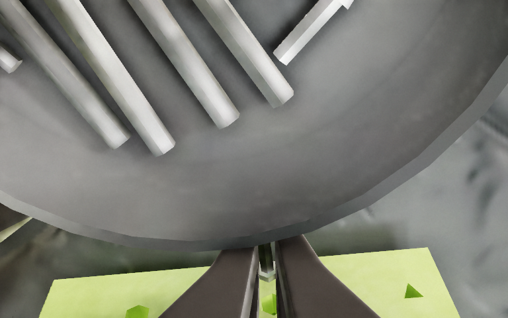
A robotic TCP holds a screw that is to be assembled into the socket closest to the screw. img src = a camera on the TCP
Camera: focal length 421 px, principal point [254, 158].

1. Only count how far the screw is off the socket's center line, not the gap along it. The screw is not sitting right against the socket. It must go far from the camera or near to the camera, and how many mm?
Near to the camera, by 3.0 mm.
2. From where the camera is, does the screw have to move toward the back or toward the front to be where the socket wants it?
front
